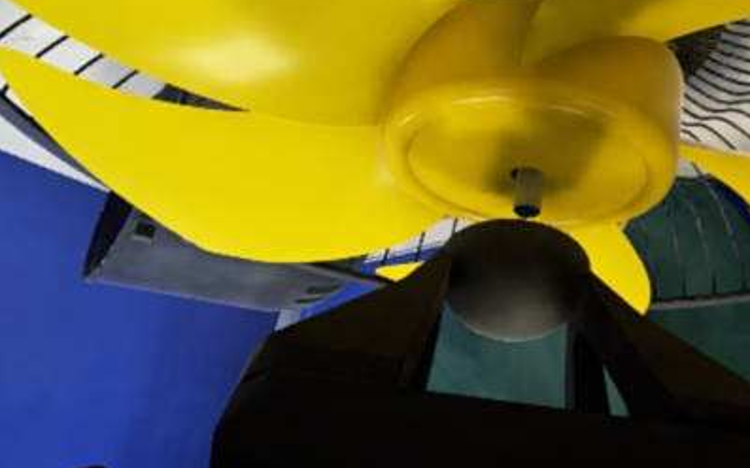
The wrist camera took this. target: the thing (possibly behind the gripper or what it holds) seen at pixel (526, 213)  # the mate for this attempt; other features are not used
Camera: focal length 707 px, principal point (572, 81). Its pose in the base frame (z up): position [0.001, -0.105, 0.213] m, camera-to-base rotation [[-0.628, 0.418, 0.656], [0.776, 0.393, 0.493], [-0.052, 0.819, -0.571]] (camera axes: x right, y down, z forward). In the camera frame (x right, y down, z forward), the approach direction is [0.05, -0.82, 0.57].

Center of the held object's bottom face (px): (515, 267)
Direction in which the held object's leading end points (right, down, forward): [0.03, -0.64, 0.77]
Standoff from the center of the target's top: 11.8 mm
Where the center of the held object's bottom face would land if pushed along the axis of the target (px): (519, 222)
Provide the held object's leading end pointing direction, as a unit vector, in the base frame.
[0.22, 0.15, -0.96]
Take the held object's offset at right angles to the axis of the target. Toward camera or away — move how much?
5.8 mm toward the camera.
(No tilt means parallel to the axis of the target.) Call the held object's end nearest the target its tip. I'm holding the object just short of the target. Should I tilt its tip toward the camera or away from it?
Toward the camera.
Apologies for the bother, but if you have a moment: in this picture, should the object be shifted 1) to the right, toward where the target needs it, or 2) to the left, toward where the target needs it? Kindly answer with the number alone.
1
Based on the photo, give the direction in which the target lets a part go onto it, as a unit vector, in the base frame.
[0.00, 0.00, -1.00]
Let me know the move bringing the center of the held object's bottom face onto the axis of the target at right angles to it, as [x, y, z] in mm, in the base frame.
[-5.7, -1.9, 0.0]
